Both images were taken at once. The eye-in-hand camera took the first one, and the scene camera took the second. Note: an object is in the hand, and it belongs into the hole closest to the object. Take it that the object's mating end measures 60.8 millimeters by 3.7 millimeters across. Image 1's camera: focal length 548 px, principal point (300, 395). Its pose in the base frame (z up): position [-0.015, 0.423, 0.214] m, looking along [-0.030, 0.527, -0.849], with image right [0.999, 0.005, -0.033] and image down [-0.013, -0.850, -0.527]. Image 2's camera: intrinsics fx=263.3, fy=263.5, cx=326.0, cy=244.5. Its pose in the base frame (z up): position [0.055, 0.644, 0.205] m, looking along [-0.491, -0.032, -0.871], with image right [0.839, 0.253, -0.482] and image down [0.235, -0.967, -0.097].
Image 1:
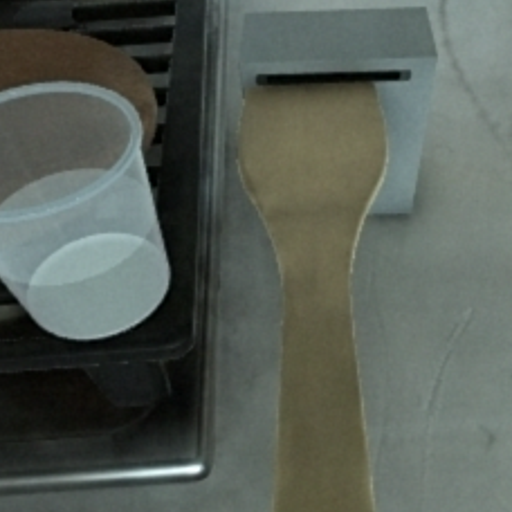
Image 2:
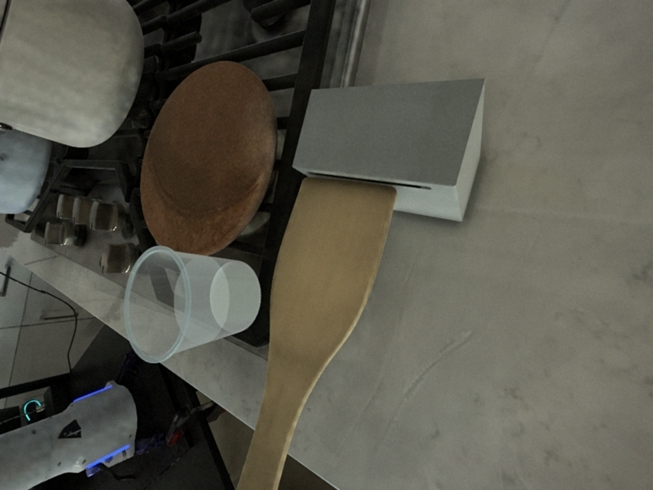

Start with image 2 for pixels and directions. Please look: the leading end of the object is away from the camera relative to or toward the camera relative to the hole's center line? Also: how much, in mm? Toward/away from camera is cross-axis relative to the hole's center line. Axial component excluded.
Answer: away, 7.7 mm

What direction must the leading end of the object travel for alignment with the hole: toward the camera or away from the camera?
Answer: toward

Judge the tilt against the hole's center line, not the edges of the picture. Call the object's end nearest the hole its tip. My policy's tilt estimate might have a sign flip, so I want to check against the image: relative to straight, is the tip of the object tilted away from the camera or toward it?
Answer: The tip is tilted away from the camera.

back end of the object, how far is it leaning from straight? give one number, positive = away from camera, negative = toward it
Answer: -4°

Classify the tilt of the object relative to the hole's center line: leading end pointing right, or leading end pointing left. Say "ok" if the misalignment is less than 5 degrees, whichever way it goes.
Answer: ok

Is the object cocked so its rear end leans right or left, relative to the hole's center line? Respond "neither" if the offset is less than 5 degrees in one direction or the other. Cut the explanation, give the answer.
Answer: neither

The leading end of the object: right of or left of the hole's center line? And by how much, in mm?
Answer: left, 8.0 mm
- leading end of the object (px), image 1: (309, 86)
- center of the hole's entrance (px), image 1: (332, 77)
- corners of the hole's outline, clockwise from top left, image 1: (265, 74), (401, 70), (400, 80), (266, 84)
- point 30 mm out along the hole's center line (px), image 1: (334, 116)
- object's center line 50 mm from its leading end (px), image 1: (312, 144)
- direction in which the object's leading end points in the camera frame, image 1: [-0.01, -0.81, 0.59]
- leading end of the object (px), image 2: (347, 180)
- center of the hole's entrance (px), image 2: (362, 179)
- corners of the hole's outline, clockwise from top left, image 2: (313, 172), (420, 185), (421, 188), (316, 175)
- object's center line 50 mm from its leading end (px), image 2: (322, 266)
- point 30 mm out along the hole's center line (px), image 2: (347, 234)
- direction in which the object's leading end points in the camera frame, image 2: [0.28, -0.96, 0.04]
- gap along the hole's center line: 0.6 mm
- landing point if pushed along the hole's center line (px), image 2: (347, 179)
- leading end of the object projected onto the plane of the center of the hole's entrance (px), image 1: (309, 85)
